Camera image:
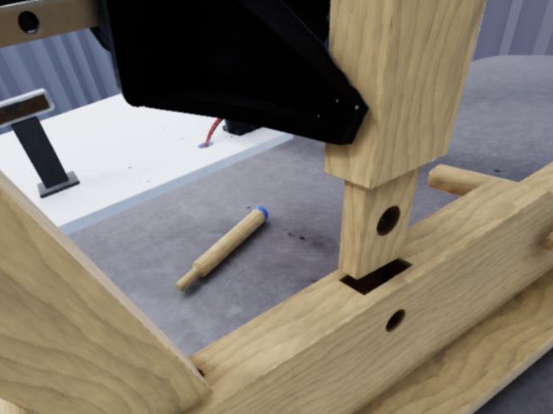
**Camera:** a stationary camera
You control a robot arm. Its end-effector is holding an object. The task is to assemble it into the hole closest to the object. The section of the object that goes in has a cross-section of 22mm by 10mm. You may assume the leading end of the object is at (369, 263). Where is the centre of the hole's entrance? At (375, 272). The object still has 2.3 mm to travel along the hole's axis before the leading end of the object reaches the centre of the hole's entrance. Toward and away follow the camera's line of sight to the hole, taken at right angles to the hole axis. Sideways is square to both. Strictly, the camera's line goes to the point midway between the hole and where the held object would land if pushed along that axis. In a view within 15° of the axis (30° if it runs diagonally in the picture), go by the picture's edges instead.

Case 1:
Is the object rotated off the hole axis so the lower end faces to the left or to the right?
left

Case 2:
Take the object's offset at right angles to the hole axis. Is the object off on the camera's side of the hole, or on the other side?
the other side

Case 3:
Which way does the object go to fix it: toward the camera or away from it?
Toward the camera, 2.0 mm.
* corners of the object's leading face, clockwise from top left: (336, 269), (380, 246), (402, 257), (356, 282)
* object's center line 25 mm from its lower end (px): (378, 198)
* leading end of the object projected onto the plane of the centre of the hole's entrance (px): (368, 268)
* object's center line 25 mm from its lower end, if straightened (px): (375, 199)
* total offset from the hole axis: 3.2 mm
